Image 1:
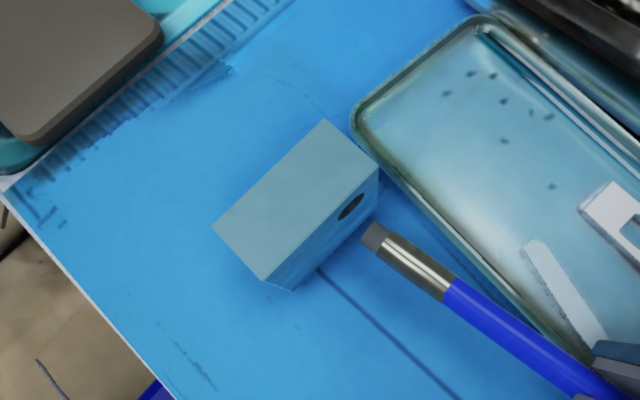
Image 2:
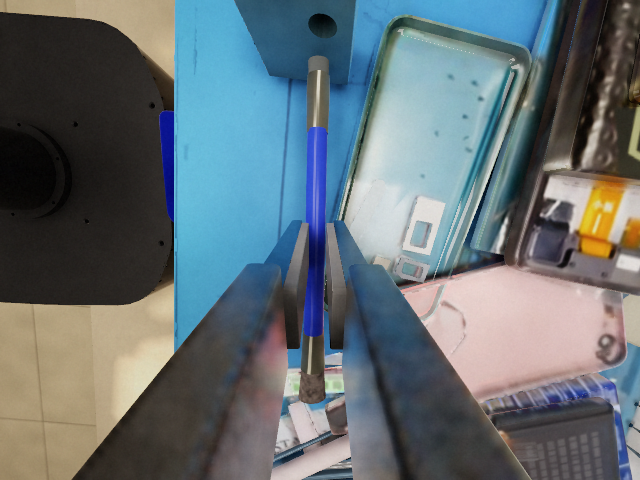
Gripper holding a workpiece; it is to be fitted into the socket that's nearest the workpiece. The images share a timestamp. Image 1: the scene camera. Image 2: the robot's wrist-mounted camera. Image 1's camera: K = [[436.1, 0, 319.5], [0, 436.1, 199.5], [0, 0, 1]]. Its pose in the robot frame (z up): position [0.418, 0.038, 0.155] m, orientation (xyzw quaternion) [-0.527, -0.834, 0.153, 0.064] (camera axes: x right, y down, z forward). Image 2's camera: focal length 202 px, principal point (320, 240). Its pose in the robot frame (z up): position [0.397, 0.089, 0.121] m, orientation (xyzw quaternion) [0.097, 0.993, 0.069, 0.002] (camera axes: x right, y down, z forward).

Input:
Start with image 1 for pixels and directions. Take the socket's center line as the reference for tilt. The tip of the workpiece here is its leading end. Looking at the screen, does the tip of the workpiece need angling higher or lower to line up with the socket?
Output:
Higher

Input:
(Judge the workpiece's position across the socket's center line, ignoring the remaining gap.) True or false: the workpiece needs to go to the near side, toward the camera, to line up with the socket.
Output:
True

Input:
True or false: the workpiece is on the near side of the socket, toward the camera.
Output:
False

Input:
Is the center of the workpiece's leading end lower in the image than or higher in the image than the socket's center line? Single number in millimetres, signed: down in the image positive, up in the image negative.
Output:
2

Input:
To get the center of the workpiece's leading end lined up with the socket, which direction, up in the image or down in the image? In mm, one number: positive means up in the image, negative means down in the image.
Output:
2
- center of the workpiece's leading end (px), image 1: (367, 231)
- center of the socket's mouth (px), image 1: (351, 206)
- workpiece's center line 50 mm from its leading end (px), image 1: (522, 342)
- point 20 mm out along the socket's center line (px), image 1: (404, 256)
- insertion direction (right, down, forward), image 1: [-0.70, -0.66, 0.27]
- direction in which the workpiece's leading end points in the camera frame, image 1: [-0.78, -0.56, 0.28]
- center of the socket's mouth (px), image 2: (322, 26)
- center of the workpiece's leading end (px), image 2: (318, 61)
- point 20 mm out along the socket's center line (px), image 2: (314, 85)
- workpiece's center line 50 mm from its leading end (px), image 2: (316, 187)
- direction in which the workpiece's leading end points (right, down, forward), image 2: [0.02, -0.99, -0.10]
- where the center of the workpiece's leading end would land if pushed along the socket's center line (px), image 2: (321, 41)
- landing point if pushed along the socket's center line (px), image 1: (349, 214)

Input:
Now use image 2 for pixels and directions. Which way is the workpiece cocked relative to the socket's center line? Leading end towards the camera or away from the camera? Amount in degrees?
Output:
away, 3 degrees

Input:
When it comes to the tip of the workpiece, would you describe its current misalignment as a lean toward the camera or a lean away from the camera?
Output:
Away
